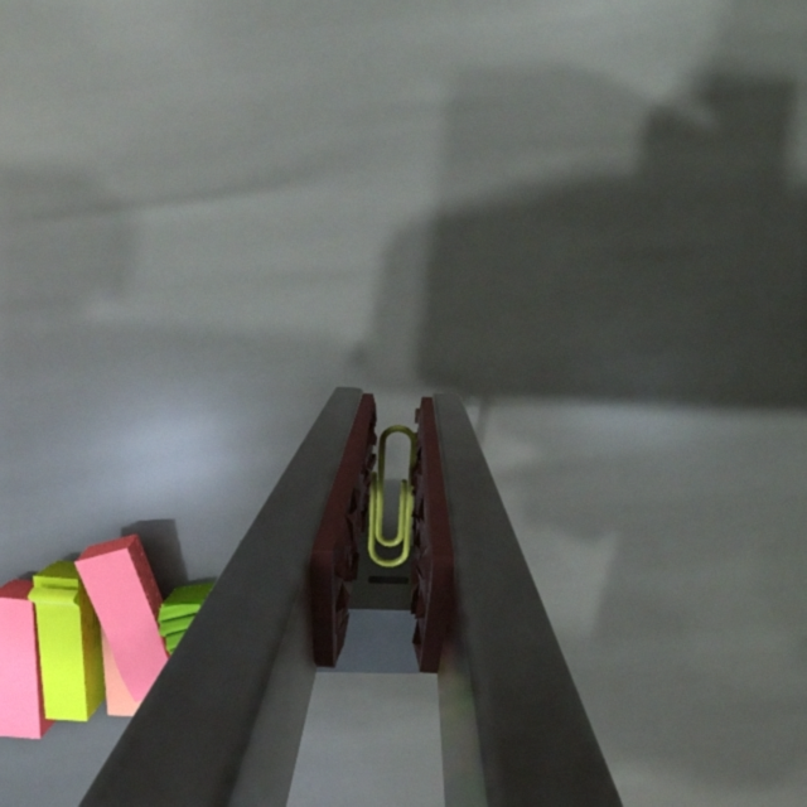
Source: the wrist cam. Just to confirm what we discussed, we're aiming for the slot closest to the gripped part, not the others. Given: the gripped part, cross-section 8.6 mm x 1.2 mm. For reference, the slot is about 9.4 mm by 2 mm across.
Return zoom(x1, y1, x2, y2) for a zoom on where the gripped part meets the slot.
zoom(270, 410, 480, 620)
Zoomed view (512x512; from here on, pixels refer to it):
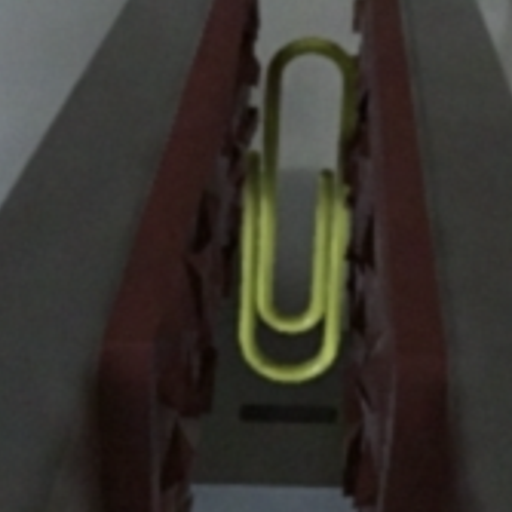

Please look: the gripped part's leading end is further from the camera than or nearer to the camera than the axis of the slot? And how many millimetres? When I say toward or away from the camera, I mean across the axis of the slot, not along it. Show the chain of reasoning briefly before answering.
Leading end at (287, 379), slot at (288, 413)
Gap along the axis ≈ 6.4 mm
Pushed straight in, it lands at (283, 430)
Its miss has a component of 16.9 px nearer to the camera
Scale that way ≈ 9.23 px/mm
Offset = 16.9 / 9.23 = 1.8 mm
So: 1.8 mm nearer

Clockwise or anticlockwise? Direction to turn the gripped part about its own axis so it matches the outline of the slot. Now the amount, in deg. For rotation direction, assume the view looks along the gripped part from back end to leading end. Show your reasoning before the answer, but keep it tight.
Across its leading end, its midline runs from (252, 376) to (322, 381)
Matched to the slot, that would run from (252, 378) to (322, 380)
So it's rolled about 3° clockwise
So: 3° anticlockwise

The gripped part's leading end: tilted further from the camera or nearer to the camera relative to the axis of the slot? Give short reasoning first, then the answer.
If it were straight, the gripped part would be seen about 42° from end-on
It's seen about 46° from end-on
Its back end leans 46 - 42 = 4° further from the camera, so its leading end points nearer to the camera
So: Nearer

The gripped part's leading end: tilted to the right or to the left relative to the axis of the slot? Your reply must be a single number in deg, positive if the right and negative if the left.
0
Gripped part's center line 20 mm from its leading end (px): (298, 184)
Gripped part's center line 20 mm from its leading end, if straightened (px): (298, 194)
